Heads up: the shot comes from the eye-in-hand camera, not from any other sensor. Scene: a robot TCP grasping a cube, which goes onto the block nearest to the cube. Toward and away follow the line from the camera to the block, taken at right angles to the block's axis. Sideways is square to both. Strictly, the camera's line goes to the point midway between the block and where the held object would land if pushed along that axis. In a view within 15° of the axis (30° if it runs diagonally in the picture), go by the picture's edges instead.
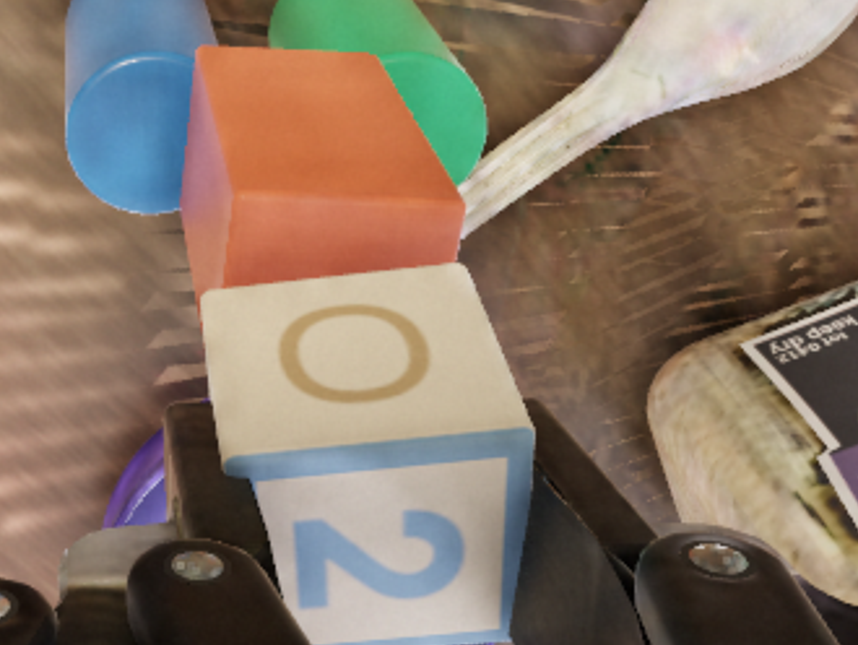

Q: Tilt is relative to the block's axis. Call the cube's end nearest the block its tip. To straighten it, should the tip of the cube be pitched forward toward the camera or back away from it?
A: The tip should be pitched back away from the camera.
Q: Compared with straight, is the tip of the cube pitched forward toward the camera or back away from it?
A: The tip is pitched forward toward the camera.
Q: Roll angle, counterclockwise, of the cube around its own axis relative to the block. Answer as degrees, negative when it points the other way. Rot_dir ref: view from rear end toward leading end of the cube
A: 11.0
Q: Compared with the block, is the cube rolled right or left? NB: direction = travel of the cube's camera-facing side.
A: Left
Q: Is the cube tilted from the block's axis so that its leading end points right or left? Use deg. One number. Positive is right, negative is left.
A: 2.3
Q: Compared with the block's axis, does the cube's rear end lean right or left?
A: Left
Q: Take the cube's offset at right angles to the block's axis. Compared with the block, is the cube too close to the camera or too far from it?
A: Too far
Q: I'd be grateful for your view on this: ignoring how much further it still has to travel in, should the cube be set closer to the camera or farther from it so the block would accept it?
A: closer
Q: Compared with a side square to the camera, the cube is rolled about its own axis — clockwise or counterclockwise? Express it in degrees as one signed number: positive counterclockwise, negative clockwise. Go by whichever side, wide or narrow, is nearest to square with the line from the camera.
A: -9.3
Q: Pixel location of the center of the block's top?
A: (335, 301)
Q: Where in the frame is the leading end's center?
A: (335, 375)
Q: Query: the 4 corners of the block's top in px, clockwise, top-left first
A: (234, 190), (471, 202), (430, 404), (209, 393)
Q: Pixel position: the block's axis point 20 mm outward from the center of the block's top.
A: (364, 382)
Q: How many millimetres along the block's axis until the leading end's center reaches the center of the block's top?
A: 14.9 mm
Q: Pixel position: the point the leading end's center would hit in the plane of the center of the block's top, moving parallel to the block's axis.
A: (315, 316)
